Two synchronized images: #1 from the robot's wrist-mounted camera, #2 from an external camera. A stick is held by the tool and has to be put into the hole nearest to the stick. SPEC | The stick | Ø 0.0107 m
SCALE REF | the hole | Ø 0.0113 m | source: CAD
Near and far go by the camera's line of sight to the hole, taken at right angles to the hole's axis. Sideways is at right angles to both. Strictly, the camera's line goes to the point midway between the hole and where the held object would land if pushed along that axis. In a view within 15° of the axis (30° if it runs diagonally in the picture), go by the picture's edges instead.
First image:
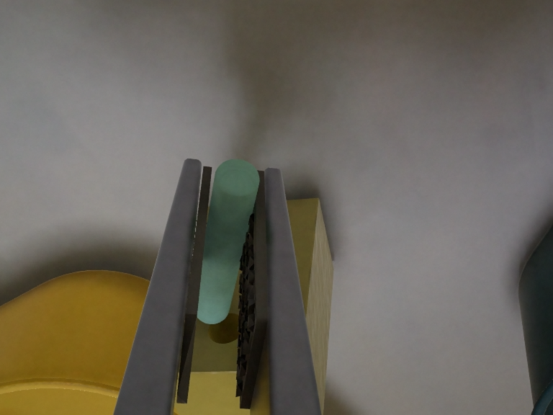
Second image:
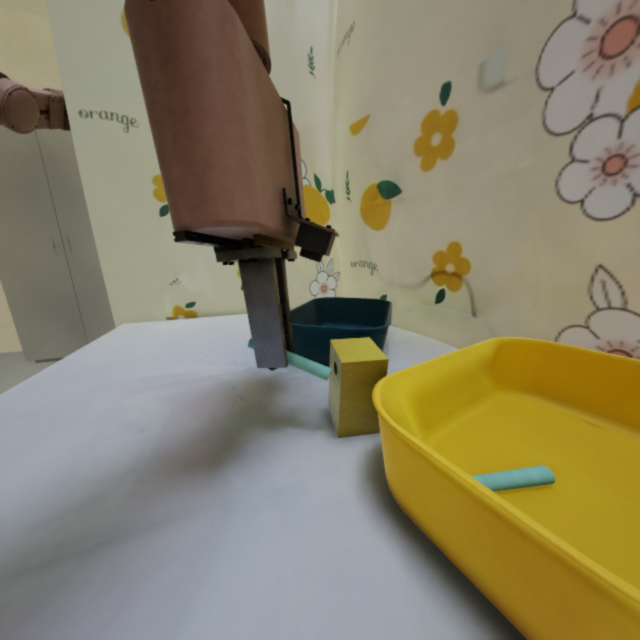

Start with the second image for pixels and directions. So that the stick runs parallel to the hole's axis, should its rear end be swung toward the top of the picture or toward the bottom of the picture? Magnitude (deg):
down, 26.7 deg
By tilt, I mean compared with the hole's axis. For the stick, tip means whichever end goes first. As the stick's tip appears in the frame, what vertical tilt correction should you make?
Tip tilted up
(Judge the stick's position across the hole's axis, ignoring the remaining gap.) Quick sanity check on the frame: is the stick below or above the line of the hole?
Below
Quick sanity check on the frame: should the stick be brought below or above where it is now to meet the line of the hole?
Above
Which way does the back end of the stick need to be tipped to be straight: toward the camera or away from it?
The back end needs to be tipped toward the camera.
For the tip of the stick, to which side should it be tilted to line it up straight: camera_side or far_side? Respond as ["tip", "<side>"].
["tip", "far_side"]
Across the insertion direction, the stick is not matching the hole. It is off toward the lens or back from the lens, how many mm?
Toward the lens, 1.4 mm.
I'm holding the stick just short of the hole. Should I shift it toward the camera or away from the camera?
I should shift it away from the camera.
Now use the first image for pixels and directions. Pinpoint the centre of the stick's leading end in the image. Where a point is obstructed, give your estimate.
(211, 307)
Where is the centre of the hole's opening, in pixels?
(226, 328)
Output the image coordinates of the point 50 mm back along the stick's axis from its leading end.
(226, 229)
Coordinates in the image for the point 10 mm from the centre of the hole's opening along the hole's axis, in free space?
(218, 306)
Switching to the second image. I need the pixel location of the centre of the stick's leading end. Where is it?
(329, 374)
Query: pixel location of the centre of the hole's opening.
(335, 368)
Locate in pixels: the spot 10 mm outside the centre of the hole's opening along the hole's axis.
(323, 369)
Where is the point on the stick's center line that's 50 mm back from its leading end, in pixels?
(274, 352)
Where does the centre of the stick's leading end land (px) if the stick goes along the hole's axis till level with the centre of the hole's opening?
(336, 374)
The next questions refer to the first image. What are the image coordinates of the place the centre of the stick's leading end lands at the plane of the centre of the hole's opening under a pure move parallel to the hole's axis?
(216, 319)
